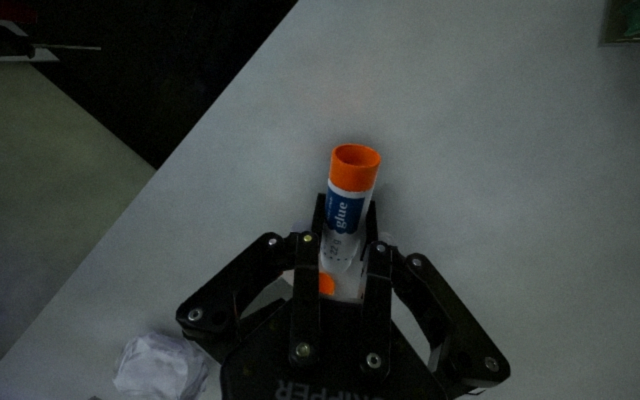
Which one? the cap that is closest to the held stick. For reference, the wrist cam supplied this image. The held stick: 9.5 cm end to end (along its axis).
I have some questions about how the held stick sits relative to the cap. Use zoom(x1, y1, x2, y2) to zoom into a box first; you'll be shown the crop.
zoom(250, 190, 430, 370)
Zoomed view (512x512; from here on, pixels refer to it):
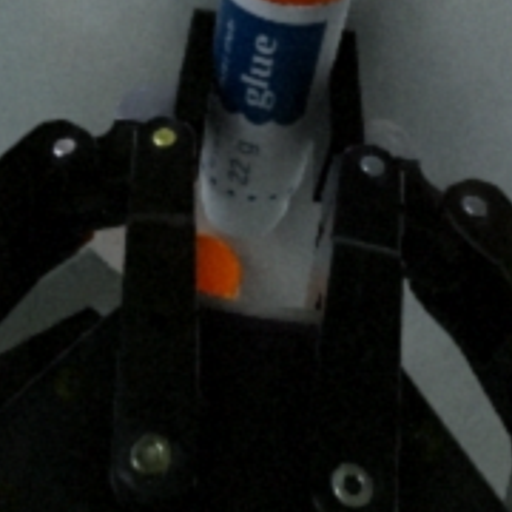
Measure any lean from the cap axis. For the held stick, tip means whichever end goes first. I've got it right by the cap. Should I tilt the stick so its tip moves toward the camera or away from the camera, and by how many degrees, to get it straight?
Tip toward the camera, 8°
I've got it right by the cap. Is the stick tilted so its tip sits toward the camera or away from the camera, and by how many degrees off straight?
Tip away from the camera, 8°
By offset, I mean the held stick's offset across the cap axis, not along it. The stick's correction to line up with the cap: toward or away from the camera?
Toward
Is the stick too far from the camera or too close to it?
Too far from the camera, by 2.6 mm.
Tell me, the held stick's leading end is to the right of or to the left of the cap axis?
Right
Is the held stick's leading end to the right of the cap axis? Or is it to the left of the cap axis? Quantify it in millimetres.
10.4 mm right
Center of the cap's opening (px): (194, 267)
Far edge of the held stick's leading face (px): (246, 176)
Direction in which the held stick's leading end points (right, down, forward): [-0.09, 0.78, 0.62]
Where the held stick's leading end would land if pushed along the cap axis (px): (230, 267)
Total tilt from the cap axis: 8°
